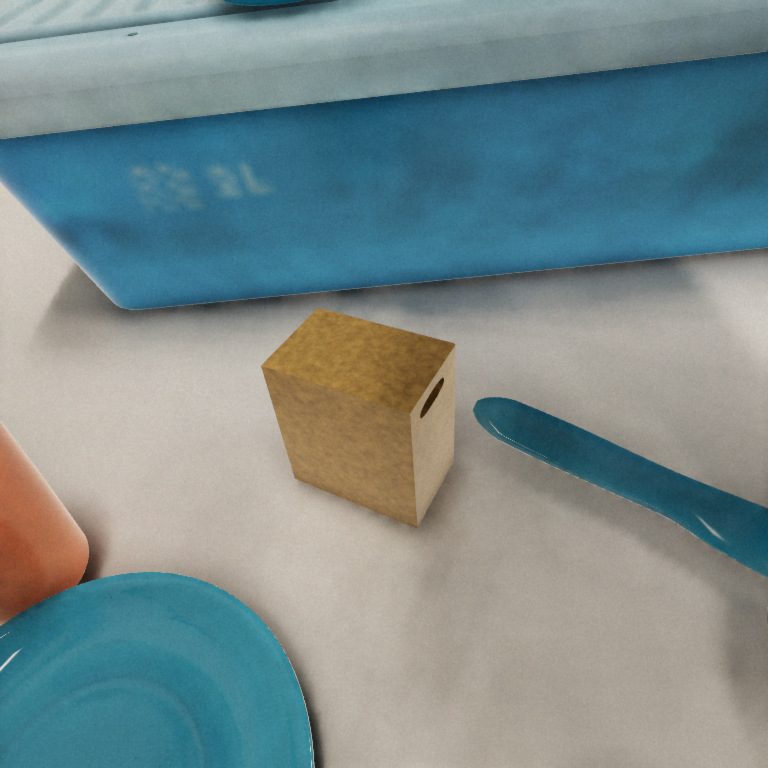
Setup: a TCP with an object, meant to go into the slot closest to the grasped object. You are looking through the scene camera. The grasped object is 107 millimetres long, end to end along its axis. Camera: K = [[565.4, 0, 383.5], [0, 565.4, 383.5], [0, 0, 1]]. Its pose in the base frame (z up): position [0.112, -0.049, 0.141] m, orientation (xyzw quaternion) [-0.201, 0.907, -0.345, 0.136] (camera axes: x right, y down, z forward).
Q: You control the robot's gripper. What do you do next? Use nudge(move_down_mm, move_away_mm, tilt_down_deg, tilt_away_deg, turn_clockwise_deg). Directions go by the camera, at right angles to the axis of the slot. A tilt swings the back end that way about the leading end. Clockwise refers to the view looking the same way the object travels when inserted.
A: nudge(1.2, -1.3, -7, -8, 0)
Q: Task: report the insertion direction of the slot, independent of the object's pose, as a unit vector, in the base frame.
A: [1.00, 0.00, 0.00]
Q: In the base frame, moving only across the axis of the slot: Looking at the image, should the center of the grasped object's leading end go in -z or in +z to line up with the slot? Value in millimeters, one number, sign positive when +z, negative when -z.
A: 0
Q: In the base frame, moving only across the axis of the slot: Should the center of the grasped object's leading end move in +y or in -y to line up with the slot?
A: +y
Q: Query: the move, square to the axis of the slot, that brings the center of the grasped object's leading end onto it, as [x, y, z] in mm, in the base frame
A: [0.0, 1.7, 0.3]
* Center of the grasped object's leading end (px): (475, 405)
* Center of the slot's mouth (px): (432, 397)
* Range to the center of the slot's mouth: 13.7 cm
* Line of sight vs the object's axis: 85 degrees
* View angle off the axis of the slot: 72 degrees
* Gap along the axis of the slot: 10 mm
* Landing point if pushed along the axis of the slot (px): (435, 393)
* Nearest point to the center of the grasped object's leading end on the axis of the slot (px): (472, 409)
